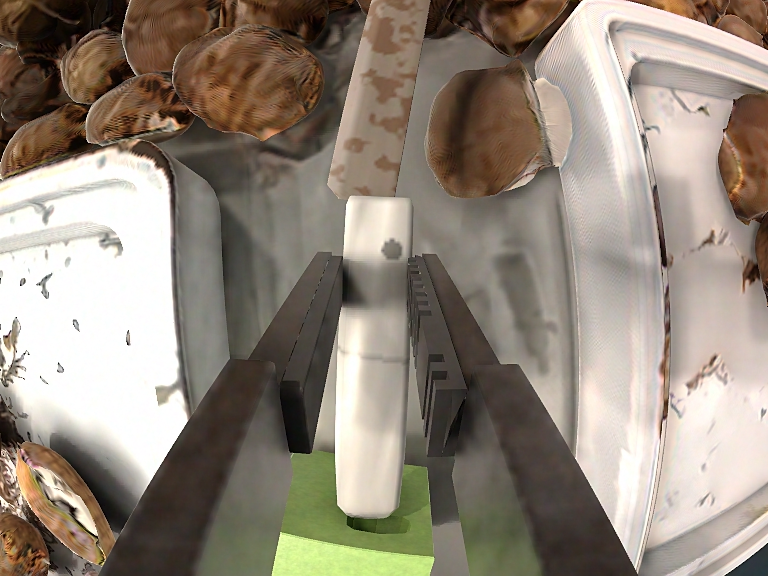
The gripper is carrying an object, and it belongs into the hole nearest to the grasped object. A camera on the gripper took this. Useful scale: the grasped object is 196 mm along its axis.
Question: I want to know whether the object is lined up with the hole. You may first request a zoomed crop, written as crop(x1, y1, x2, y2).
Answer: crop(200, 240, 500, 540)
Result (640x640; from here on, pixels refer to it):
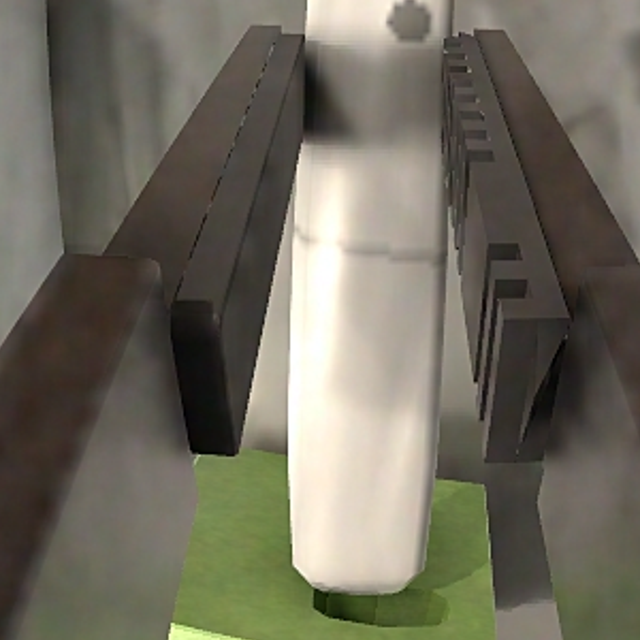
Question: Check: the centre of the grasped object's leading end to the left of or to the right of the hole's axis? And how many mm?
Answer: Left, 4.0 mm
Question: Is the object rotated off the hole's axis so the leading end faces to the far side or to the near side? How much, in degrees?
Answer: Far side, 7°
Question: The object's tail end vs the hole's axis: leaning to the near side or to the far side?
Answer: Near side
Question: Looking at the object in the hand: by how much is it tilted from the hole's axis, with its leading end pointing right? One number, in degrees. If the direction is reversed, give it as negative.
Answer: 4
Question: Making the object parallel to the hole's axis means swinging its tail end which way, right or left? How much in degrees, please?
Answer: Right, 4°
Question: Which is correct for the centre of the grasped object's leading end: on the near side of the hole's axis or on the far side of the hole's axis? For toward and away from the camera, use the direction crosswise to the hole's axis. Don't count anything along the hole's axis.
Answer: Far side
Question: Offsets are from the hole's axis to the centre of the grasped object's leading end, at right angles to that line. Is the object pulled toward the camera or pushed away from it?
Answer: pushed
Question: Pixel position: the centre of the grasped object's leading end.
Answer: [357, 586]
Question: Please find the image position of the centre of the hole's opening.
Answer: [381, 604]
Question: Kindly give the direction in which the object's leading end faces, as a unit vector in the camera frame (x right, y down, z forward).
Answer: [-0.05, 0.98, 0.17]
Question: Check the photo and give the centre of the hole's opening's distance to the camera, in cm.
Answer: 13.0 cm
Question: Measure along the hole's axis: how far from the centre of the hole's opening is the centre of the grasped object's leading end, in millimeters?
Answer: 1.4 mm
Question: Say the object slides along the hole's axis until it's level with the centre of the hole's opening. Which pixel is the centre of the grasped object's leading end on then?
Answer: [356, 593]
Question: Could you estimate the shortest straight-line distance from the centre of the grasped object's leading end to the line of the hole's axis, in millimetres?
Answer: 4.4 mm
